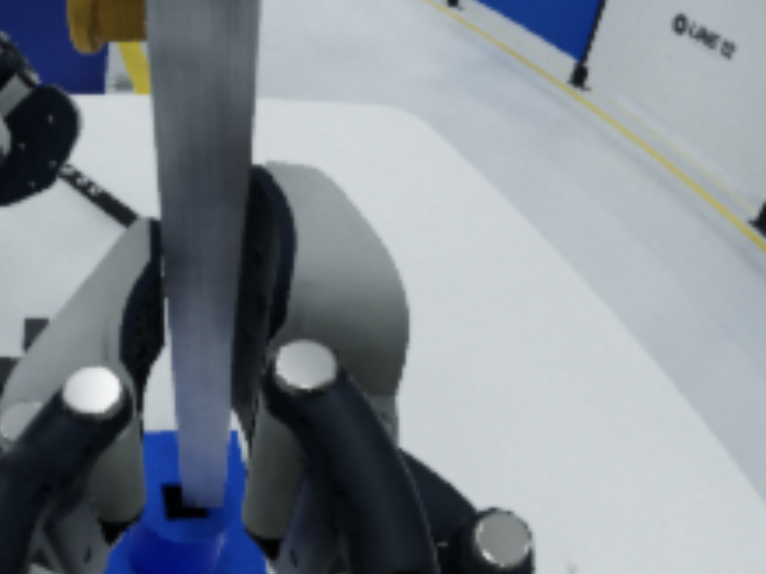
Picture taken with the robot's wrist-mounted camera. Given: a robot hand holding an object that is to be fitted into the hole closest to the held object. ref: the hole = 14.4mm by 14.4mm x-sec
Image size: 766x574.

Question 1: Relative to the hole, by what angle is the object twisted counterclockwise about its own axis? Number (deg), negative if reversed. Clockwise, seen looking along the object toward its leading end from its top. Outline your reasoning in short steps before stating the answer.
Across its leading end, its midline runs from (183, 488) to (223, 489)
Matched to the hole, that would run from (183, 491) to (222, 487)
So it's rolled about 8° clockwise
Final answer: -8

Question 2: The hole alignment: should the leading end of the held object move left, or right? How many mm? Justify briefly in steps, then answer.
Leading end at (203, 489), hole at (184, 500)
Gap along the axis ≈ 4.4 mm
Pushed straight in, it lands at (201, 495)
Its miss has a component of 15.0 px right
Scale that way ≈ 2.79 px/mm
Offset = 15.0 / 2.79 = 5.4 mm
Final answer: left, 5.4 mm

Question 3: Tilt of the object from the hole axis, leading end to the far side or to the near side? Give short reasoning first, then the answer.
If it were straight, the object would be seen about 35° from end-on
It's seen about 18° from end-on
Its top leans 35 - 18 = 17° to the near side, so its leading end points to the far side
Final answer: far side

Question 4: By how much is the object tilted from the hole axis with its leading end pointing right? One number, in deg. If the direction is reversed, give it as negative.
+5

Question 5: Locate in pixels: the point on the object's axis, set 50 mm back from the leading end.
(203, 435)

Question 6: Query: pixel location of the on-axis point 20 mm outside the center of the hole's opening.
(192, 468)

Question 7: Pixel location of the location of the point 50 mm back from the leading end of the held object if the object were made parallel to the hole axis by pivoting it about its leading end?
(227, 397)
